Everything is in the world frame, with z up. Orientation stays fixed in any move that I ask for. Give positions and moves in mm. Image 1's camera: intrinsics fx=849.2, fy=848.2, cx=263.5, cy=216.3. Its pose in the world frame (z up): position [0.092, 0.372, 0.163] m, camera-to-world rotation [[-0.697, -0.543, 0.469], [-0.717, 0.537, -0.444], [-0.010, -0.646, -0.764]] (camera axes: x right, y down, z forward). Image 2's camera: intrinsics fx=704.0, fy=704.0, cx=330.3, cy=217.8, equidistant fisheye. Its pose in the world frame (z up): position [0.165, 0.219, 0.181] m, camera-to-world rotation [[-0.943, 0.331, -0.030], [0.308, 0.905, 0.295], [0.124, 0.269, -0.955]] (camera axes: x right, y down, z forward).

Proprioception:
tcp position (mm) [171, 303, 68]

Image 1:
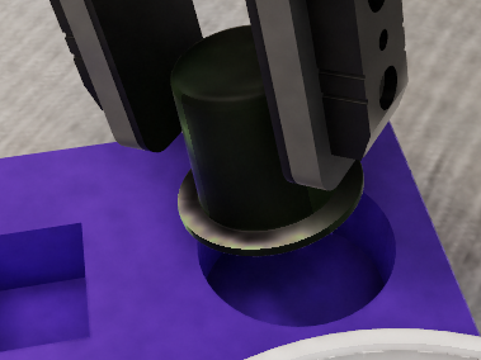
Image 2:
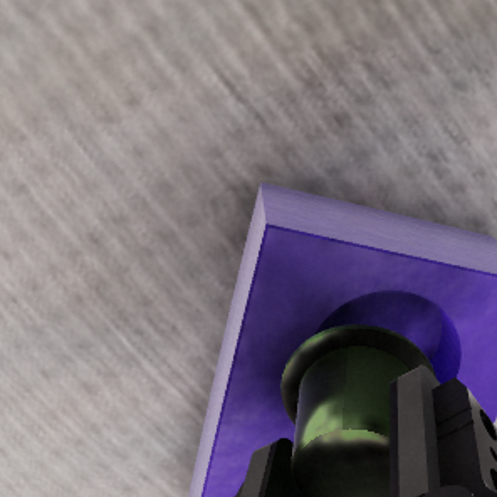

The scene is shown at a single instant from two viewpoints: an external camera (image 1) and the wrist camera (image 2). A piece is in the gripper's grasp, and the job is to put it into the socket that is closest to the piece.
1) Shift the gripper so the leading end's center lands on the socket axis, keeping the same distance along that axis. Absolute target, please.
[164, 304, 68]

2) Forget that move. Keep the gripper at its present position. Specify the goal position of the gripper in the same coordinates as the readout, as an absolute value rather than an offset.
[171, 303, 68]
